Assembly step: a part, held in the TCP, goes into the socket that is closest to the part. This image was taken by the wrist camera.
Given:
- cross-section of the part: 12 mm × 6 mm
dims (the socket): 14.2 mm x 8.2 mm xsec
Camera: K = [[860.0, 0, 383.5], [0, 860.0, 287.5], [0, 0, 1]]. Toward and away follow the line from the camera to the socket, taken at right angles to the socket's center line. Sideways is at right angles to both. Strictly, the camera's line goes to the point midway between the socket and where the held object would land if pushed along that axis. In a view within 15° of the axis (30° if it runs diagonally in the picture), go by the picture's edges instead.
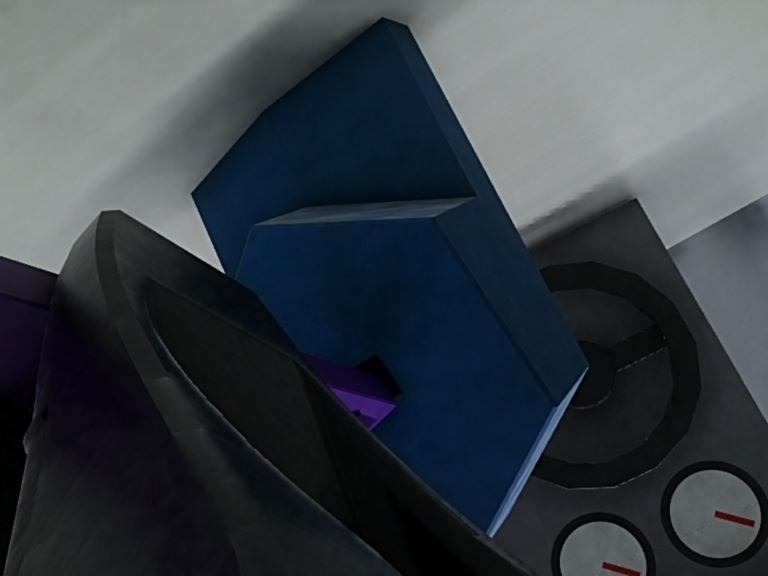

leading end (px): [360, 416]
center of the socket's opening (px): [359, 395]
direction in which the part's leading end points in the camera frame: [0.50, 0.25, 0.83]
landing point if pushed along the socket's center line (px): [371, 407]
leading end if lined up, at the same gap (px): [348, 403]
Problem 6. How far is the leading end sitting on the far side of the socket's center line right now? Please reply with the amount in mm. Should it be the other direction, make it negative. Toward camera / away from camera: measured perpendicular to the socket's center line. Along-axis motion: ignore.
-0.5
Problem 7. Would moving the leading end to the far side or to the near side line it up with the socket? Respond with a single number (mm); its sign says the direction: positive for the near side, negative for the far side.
-0.5
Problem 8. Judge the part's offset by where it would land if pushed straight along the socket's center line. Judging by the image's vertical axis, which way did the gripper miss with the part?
Down
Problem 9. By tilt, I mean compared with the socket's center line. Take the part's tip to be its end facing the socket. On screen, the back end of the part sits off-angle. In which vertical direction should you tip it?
Down
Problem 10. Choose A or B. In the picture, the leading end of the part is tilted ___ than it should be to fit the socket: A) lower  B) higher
A
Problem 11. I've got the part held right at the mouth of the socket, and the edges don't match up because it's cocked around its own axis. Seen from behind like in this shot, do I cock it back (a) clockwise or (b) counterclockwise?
a
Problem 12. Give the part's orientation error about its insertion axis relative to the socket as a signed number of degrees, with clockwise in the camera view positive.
-15°
